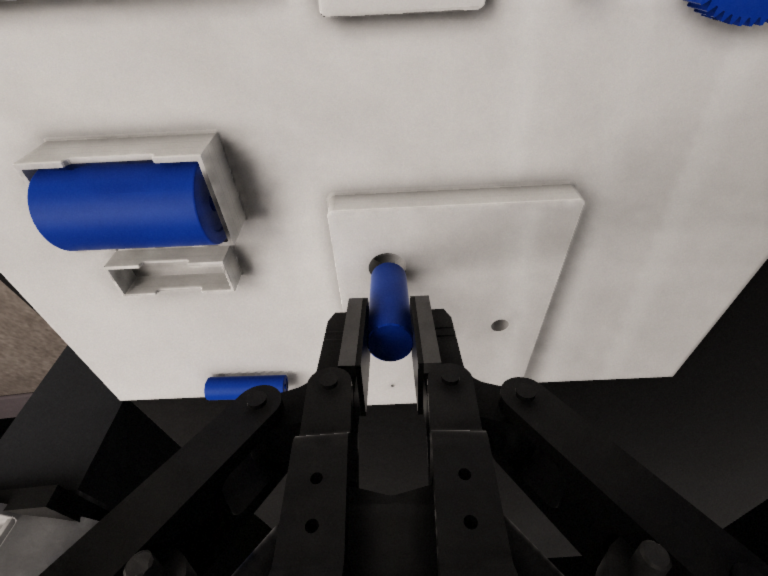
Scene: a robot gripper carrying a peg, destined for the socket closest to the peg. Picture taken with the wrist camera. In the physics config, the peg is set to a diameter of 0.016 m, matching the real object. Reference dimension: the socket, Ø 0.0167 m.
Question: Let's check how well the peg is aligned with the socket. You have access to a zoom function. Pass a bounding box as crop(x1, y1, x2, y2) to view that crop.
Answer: crop(290, 230, 510, 450)
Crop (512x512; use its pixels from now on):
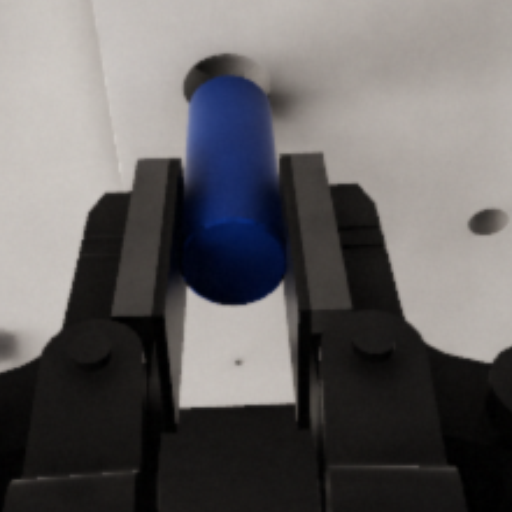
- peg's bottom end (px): (229, 111)
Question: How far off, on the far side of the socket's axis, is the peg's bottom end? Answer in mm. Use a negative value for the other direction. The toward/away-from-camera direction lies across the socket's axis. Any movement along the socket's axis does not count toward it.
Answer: 1.5
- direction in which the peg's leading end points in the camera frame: [0.00, -0.48, 0.88]
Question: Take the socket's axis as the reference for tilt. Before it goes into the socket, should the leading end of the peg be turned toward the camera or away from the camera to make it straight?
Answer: toward
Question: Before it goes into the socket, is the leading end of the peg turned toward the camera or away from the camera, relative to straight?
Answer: away
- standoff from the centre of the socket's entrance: 5.3 mm
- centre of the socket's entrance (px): (226, 88)
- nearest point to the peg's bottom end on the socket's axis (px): (227, 106)
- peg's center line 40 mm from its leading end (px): (232, 229)
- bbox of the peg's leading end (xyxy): [188, 74, 271, 148]
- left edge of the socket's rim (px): (183, 90)
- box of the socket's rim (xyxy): [184, 54, 269, 119]
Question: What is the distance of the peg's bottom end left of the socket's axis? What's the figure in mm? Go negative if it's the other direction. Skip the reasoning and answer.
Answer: -0.3
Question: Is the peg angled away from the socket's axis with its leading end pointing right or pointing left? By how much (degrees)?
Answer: right, 0.7 degrees
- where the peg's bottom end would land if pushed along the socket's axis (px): (228, 94)
